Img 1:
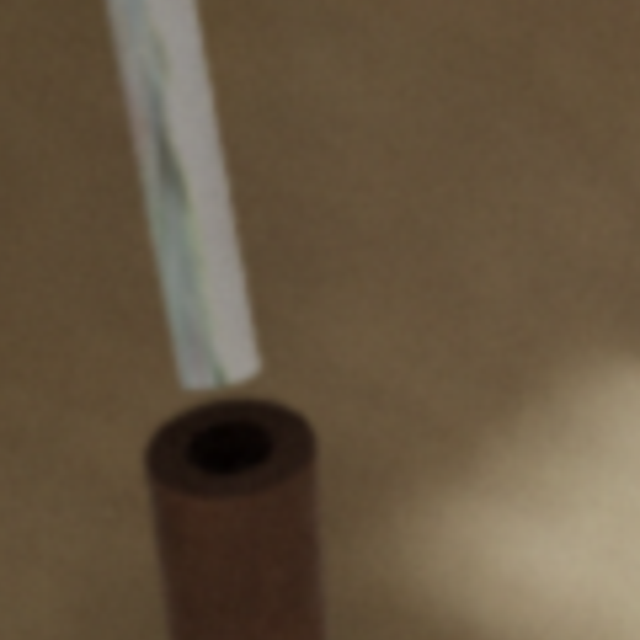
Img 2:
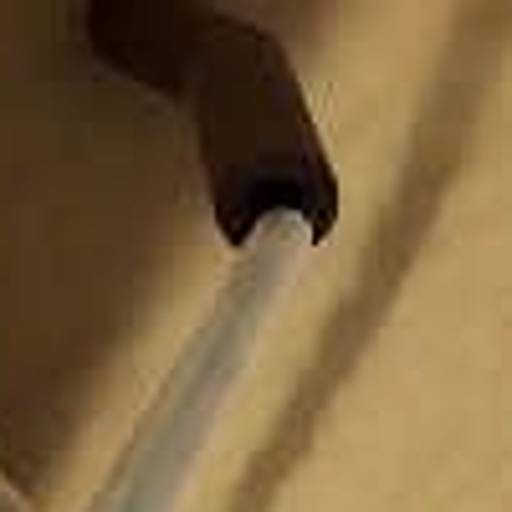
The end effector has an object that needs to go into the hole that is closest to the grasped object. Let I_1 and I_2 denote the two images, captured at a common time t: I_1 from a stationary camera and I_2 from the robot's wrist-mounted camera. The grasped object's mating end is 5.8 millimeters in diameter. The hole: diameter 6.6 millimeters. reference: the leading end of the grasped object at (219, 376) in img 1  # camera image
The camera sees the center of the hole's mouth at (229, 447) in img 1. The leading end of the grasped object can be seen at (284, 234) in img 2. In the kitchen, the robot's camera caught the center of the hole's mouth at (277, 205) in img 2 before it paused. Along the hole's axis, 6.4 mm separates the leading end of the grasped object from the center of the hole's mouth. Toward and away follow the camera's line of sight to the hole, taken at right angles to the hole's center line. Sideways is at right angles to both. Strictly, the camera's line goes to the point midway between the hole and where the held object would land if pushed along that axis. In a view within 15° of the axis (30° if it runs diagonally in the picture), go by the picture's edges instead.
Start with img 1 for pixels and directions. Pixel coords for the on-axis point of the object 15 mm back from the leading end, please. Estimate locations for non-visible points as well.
(182, 172)
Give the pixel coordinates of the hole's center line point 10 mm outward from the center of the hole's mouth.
(219, 335)
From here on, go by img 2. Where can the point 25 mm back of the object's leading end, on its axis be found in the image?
(233, 326)
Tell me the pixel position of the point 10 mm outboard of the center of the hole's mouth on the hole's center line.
(291, 249)
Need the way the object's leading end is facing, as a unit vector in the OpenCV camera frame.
[0.34, -0.41, 0.85]
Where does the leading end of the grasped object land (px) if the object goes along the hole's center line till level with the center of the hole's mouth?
(275, 207)
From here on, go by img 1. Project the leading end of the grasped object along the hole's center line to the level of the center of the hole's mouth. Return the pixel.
(226, 447)
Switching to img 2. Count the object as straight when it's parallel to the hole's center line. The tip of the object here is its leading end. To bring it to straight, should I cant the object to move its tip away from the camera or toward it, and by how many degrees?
Tip toward the camera, 12°
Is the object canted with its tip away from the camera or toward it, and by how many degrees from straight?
Tip away from the camera, 12°
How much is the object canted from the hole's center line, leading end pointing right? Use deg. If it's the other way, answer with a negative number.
16
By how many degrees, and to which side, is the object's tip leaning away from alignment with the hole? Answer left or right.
16 degrees, right
